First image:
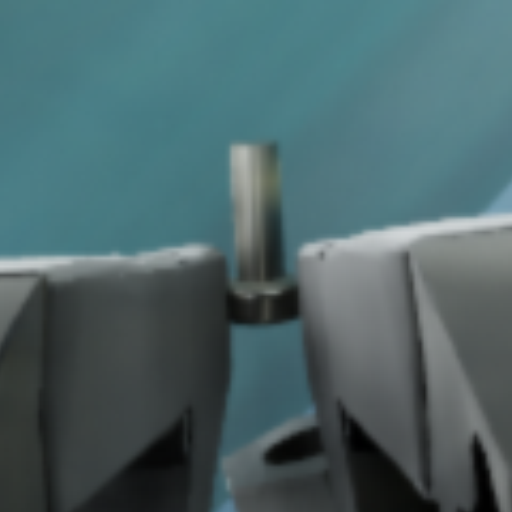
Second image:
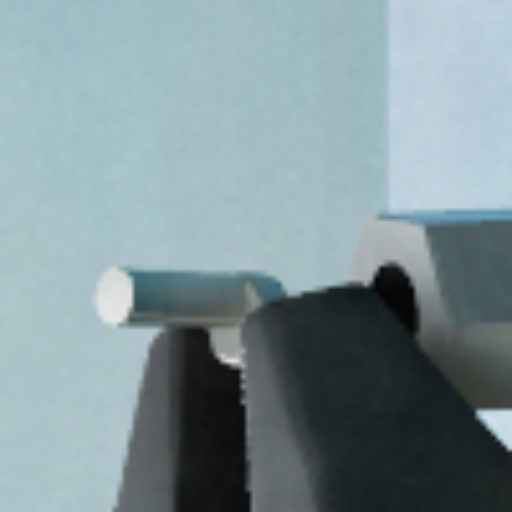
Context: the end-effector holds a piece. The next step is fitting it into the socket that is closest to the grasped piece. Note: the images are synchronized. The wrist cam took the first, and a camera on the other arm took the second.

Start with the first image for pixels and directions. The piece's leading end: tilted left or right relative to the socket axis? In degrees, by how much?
14° left
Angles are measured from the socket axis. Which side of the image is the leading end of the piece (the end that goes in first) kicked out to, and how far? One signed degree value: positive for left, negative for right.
14°
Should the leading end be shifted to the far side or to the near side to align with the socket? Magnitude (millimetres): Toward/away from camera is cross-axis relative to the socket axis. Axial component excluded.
0.1 mm to the near side
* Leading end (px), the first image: [264, 317]
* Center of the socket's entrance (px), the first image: [307, 443]
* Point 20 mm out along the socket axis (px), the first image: [233, 210]
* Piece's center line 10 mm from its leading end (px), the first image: [258, 194]
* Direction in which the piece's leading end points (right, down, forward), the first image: [0.05, 1.00, 0.00]
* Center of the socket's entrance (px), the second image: [392, 313]
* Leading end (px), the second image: [264, 320]
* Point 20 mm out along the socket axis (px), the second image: [155, 327]
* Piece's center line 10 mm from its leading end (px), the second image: [161, 316]
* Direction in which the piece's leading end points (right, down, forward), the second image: [0.67, 0.17, 0.73]
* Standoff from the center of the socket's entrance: 10.9 mm
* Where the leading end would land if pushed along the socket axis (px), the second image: [390, 312]
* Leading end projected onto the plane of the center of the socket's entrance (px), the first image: [305, 443]
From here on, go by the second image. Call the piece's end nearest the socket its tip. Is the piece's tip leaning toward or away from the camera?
It's leaning away from the camera.
